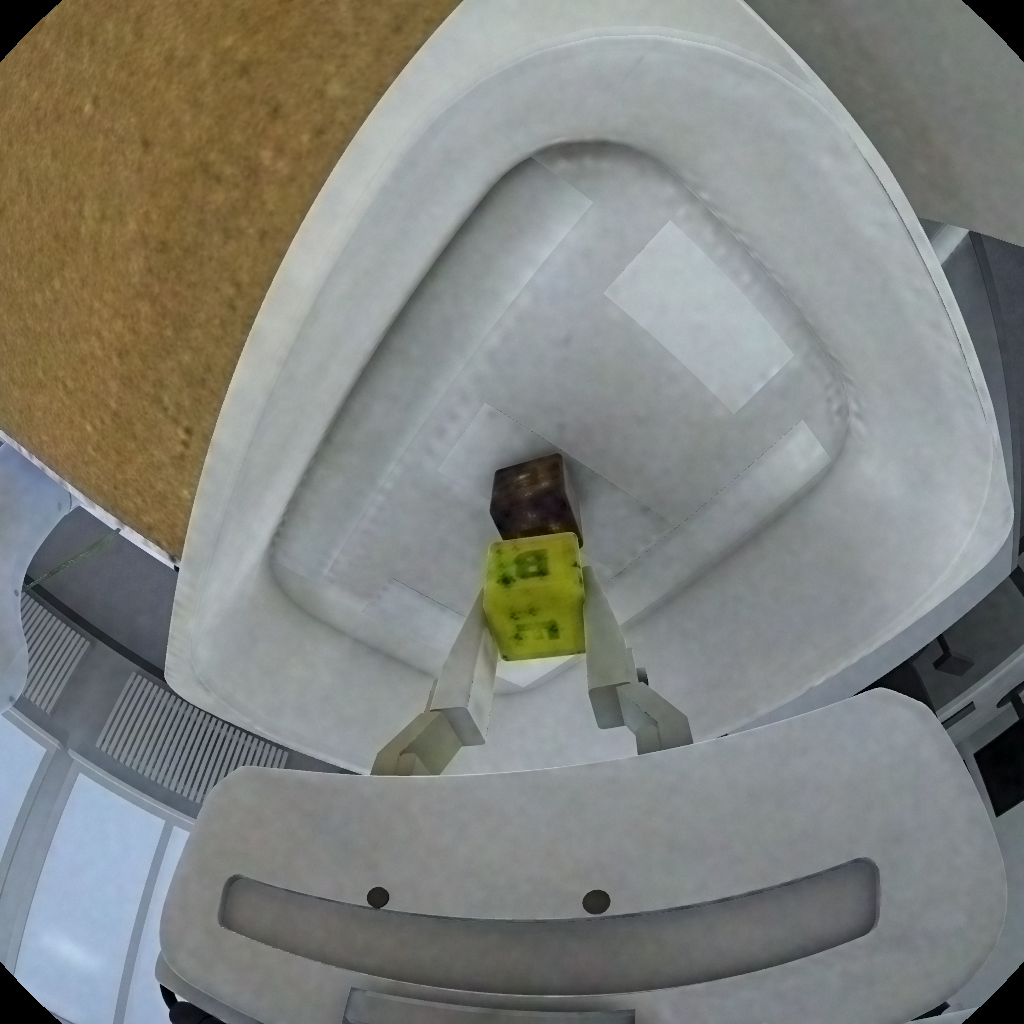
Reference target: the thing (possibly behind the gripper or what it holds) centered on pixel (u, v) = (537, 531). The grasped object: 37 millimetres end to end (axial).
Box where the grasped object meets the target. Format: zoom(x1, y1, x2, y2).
zoom(410, 460, 640, 690)
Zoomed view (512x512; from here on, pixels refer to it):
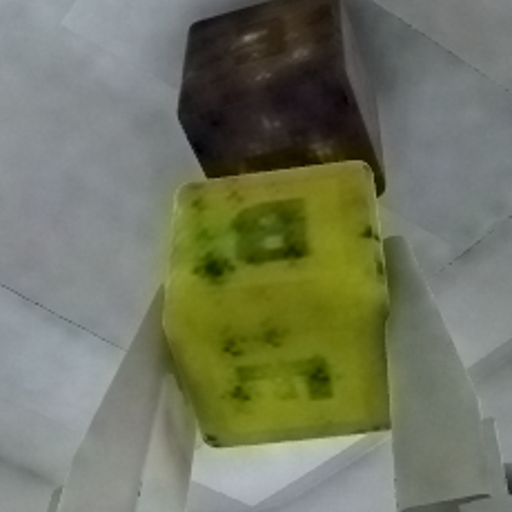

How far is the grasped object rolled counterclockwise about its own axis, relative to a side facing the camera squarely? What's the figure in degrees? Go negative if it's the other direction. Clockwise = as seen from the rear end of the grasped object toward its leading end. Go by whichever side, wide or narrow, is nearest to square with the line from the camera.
+8

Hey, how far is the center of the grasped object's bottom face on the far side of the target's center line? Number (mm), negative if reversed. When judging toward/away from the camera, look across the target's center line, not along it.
+0.2

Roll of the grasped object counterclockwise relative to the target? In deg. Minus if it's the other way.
-9

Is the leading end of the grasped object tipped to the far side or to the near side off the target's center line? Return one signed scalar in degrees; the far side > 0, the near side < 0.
+1

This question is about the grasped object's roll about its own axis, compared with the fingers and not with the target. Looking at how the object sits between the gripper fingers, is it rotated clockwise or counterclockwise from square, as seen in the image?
Clockwise

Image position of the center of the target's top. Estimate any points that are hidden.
(284, 159)

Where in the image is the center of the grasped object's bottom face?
(285, 237)

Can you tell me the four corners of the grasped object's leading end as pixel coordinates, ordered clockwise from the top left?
(174, 178), (368, 153), (385, 289), (212, 310)

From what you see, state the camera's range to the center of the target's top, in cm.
21.9 cm

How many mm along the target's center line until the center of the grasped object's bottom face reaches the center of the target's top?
23.1 mm

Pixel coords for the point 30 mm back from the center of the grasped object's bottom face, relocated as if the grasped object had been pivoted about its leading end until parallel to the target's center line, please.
(285, 357)

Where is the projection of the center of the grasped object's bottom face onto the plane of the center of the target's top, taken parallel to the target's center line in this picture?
(285, 160)
